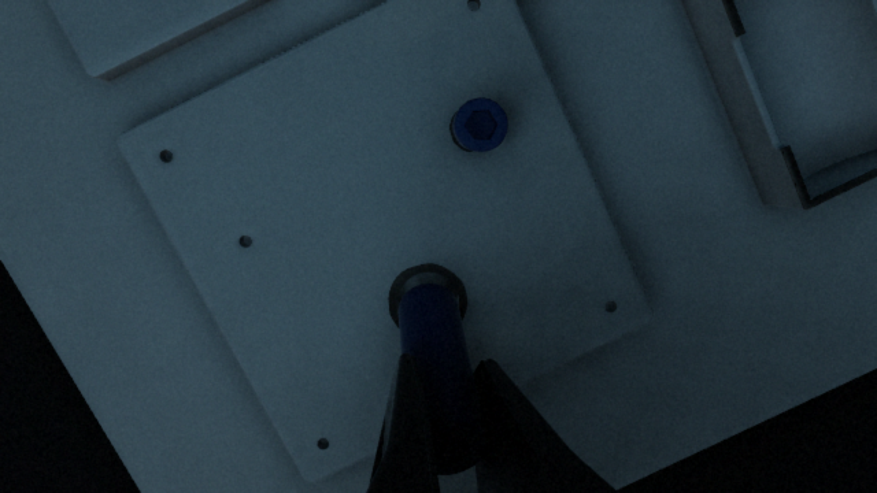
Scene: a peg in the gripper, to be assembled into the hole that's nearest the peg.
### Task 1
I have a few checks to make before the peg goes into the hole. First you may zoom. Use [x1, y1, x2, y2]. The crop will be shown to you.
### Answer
[280, 193, 580, 493]
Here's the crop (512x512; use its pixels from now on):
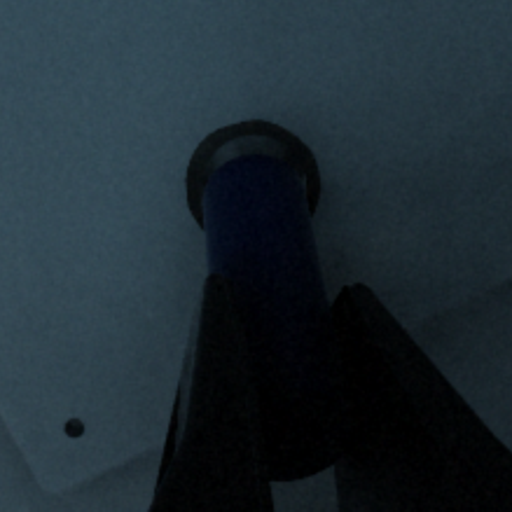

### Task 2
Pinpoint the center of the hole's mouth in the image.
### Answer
(254, 186)

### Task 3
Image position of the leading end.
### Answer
(253, 196)

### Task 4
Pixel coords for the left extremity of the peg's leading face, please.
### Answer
(202, 198)

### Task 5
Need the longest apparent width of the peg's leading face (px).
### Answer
102

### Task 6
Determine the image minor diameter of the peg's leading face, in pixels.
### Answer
84

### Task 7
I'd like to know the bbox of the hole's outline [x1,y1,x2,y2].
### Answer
[201, 135, 306, 237]

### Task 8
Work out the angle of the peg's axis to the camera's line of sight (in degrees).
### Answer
34.7

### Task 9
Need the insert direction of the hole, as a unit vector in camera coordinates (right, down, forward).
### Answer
[-0.04, -0.14, 0.99]

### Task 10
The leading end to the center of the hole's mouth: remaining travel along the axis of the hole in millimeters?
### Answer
Can't tell exactly from nearly end-on: roughly 0 to 9 mm. A side view would settle it.

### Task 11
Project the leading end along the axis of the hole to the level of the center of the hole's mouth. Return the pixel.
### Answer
(252, 187)

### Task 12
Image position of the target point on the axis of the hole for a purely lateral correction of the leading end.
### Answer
(254, 195)

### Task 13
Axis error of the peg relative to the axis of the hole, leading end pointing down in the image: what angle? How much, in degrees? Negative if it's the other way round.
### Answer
-20.7

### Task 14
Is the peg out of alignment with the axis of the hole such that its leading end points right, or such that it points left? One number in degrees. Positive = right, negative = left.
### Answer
-3.7

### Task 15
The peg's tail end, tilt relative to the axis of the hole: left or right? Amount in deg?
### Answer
3.7° right
